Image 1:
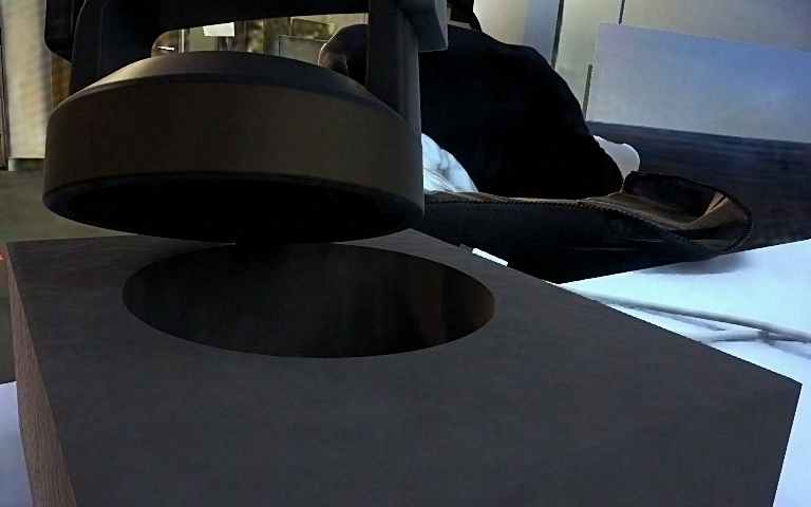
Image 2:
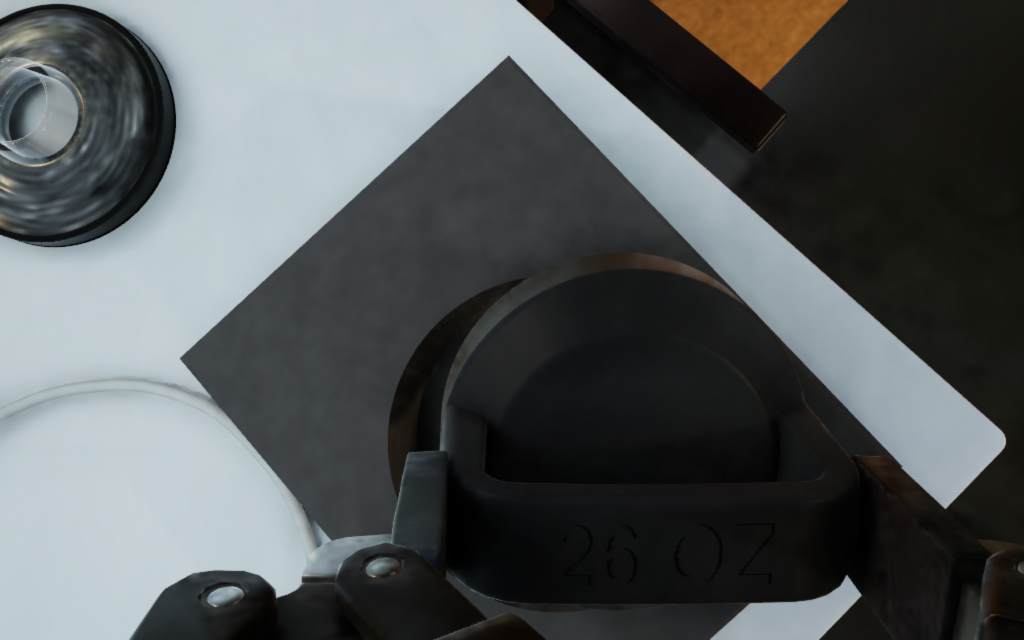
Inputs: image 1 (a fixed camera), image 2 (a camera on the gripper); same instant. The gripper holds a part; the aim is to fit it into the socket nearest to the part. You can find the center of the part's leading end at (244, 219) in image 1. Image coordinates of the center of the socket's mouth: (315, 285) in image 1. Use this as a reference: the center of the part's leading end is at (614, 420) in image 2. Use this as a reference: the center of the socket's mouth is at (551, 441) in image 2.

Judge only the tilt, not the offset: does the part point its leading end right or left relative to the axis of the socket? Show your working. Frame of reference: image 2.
Leading end at (614, 420)
50 mm back along its center line: (658, 536)
If it were straight, that would be at (616, 429)
The difference has a component of 41.1 px right
At about 6.07 px/mm, that's 41.1 / 6.07 = 6.8 mm
Its rear end leans asin(6.8 / 50) = 8° that way, so its leading end points left
Answer: Left

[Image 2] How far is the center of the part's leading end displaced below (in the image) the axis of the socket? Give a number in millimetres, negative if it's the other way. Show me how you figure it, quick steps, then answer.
Leading end at (614, 420), socket at (551, 441)
Gap along the axis ≈ 14.4 mm
Pushed straight in, it lands at (613, 419)
Its miss has a component of 22.5 px up in the image
Scale that way ≈ 4.24 px/mm
Offset = 22.5 / 4.24 = 5.3 mm
Answer: -5.3

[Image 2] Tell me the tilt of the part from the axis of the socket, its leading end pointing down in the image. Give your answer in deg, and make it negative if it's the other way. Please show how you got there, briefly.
Leading end at (614, 420)
50 mm back along its center line: (658, 536)
If it were straight, that would be at (616, 429)
The difference has a component of 108.6 px down in the image
At about 6.08 px/mm, that's 108.6 / 6.08 = 17.9 mm
Its rear end leans asin(17.9 / 50) = 21° that way, so its leading end points up in the image
Answer: -21
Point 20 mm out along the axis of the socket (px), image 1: (319, 196)
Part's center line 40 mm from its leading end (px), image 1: (249, 39)
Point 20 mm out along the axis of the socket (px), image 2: (546, 446)
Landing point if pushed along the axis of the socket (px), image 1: (243, 284)

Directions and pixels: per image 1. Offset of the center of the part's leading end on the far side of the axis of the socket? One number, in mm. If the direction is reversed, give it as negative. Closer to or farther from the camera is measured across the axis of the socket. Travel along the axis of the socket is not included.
-0.3

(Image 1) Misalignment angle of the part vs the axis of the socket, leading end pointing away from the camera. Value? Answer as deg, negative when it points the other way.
-22

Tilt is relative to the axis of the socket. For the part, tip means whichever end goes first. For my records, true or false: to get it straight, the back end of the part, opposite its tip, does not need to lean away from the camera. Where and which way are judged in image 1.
True

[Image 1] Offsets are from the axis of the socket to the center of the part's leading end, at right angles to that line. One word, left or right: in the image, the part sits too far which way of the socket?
left

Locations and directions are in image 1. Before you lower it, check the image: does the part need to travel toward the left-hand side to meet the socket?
No
